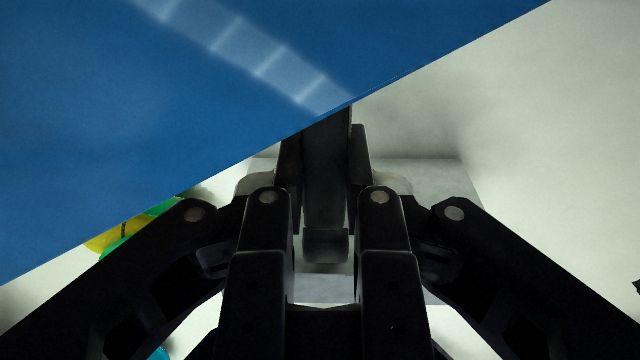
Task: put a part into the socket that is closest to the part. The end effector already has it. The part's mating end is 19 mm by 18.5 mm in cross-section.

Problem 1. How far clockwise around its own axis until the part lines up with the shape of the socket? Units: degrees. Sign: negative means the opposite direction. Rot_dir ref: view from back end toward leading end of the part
1
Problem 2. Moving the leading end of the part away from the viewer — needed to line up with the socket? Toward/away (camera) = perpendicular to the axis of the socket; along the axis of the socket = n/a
no
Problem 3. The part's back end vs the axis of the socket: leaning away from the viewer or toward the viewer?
toward
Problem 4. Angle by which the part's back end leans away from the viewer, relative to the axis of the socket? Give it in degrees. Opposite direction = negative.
-11
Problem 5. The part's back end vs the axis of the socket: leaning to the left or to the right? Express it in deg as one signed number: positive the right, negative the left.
0
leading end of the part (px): (323, 213)
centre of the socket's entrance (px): (325, 244)
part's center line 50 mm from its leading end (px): (323, 126)
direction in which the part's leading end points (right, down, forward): [0.01, 0.66, 0.75]
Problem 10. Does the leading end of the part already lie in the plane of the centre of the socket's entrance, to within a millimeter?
no
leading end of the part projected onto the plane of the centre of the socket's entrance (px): (323, 234)
